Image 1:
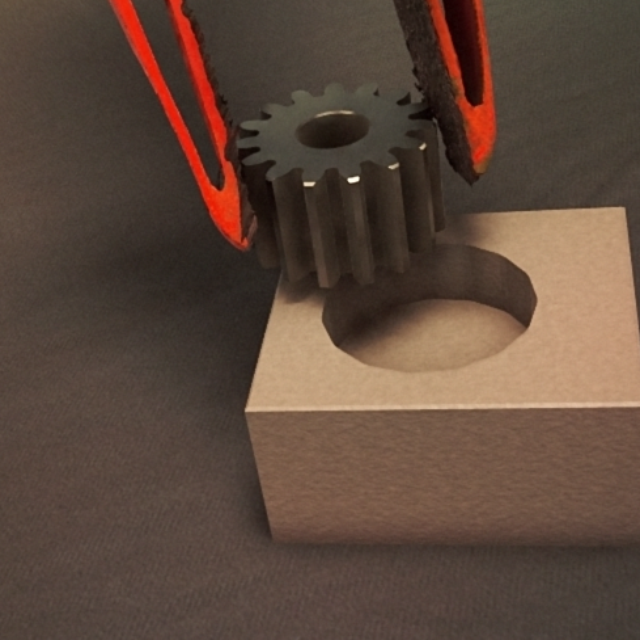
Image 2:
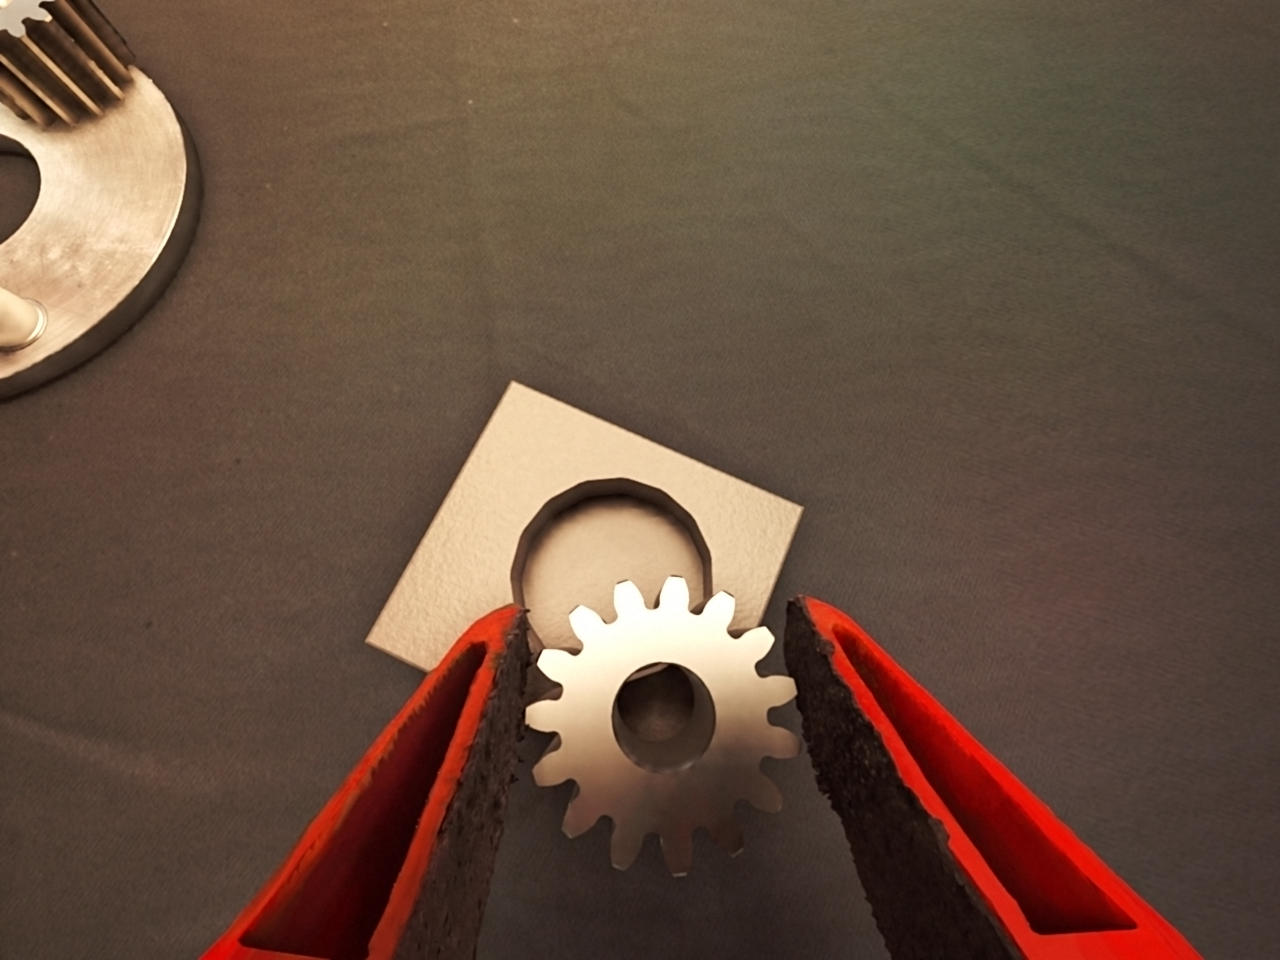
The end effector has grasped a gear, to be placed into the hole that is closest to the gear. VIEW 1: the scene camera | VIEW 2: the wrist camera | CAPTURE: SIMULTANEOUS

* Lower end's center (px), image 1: [347, 231]
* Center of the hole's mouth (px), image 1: [427, 303]
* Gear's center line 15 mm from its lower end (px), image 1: [338, 172]
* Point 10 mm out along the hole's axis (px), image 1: [423, 263]
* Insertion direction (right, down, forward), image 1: [0.15, 0.83, 0.53]
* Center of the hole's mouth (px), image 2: [612, 575]
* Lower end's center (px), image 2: [655, 698]
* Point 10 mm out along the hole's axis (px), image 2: [611, 569]
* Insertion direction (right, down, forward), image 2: [-0.03, 0.26, 0.96]
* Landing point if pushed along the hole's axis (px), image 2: [653, 694]
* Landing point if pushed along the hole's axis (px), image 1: [350, 254]
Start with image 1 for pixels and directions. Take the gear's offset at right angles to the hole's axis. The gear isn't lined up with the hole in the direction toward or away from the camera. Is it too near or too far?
Too far
